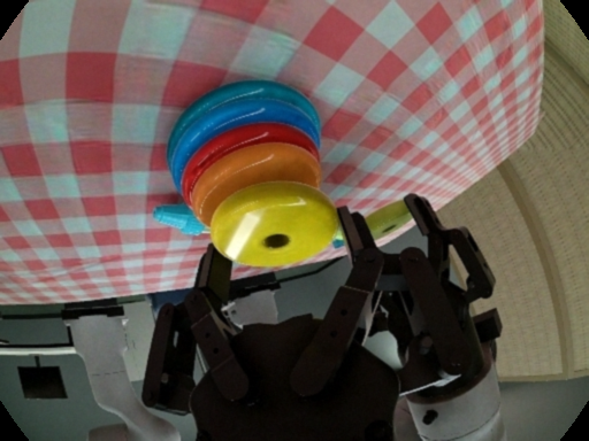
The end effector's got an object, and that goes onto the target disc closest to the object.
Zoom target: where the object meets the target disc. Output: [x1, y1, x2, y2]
[150, 20, 430, 300]
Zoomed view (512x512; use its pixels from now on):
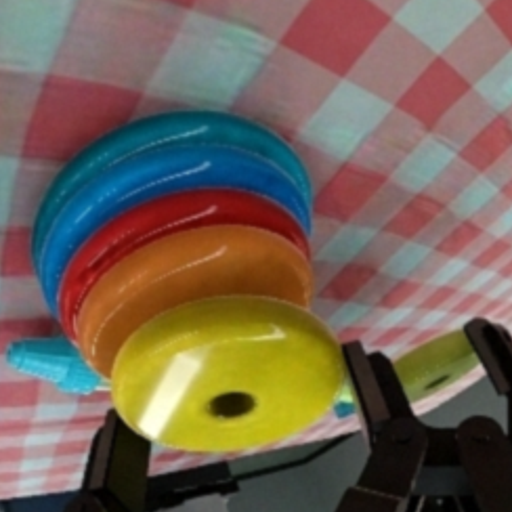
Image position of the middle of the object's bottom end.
(227, 370)
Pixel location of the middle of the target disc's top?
(203, 335)
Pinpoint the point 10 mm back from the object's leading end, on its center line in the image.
(230, 395)
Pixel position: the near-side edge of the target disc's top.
(178, 265)
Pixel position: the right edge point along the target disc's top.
(313, 297)
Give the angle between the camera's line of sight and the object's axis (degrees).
55
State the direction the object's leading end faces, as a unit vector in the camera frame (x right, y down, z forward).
[-0.15, -0.81, 0.57]
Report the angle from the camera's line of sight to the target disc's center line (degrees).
61
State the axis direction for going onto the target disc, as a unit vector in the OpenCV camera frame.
[-0.35, -0.86, 0.37]
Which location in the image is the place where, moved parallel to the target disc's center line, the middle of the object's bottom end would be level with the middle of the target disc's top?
(212, 329)
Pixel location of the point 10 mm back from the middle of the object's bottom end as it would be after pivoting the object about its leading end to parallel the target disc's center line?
(237, 396)
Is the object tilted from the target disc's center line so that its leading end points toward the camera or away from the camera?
away
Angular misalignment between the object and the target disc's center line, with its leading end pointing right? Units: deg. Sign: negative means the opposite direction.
11
